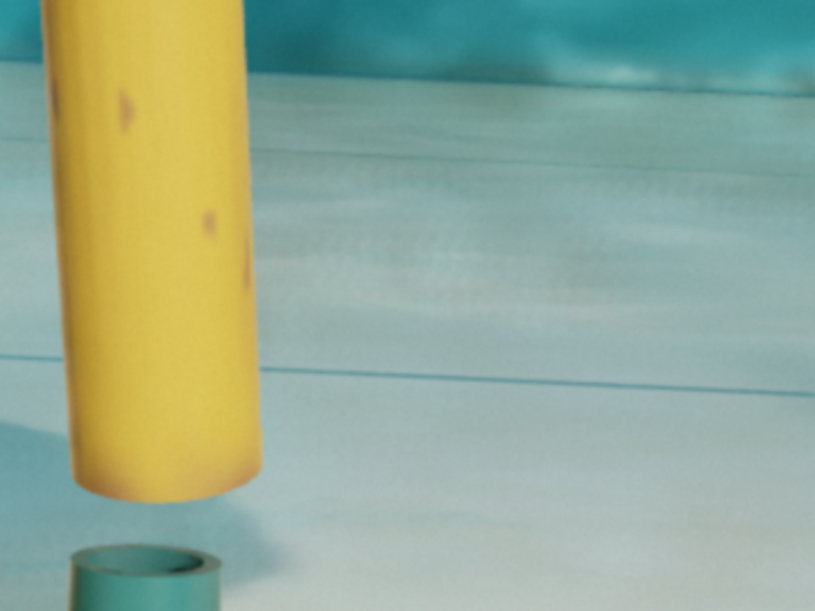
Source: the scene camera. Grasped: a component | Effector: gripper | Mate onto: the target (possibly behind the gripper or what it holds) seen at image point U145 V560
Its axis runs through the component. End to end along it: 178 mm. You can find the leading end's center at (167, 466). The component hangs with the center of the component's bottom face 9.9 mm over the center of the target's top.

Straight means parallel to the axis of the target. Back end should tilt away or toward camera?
away
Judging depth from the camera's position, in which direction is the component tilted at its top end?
Toward the camera's position
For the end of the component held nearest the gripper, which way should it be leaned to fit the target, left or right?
right
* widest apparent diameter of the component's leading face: 192 px
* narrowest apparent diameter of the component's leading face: 71 px
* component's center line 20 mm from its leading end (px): (156, 279)
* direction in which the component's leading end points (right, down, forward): [0.04, 0.92, 0.40]
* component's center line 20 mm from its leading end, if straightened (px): (174, 270)
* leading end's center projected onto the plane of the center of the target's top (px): (163, 561)
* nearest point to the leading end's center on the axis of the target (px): (149, 464)
